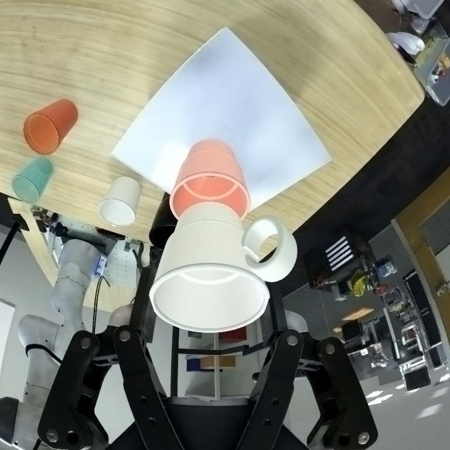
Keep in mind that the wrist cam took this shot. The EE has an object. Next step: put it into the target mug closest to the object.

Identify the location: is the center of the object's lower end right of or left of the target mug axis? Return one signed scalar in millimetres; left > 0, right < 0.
0.1

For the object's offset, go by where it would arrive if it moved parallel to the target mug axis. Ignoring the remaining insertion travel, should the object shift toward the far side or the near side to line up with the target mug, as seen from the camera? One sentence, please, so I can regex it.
It should shift toward the near side.

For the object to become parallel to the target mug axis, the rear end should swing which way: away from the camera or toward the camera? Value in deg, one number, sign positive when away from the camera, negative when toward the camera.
12.4

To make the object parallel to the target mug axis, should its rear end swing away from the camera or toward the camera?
away

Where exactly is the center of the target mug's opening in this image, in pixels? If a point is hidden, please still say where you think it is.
(210, 206)

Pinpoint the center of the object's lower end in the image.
(209, 228)

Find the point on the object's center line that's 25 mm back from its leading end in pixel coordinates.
(209, 252)

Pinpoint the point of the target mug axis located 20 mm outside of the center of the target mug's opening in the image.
(209, 226)

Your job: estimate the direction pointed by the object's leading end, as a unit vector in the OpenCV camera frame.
[-0.05, -0.60, 0.80]

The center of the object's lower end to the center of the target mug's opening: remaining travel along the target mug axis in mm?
18.1 mm

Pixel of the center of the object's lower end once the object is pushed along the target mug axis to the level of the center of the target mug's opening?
(209, 210)
